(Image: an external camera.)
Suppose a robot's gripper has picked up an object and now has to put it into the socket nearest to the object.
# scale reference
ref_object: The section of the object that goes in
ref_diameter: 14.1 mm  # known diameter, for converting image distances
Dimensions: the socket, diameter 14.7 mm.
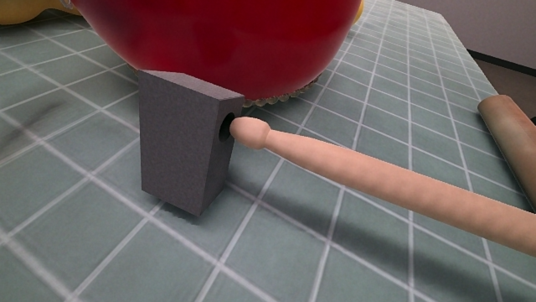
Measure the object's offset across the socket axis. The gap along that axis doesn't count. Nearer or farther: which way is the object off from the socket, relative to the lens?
Farther

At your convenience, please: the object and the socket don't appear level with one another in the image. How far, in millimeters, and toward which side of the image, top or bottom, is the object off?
Toward the top, 1.7 mm
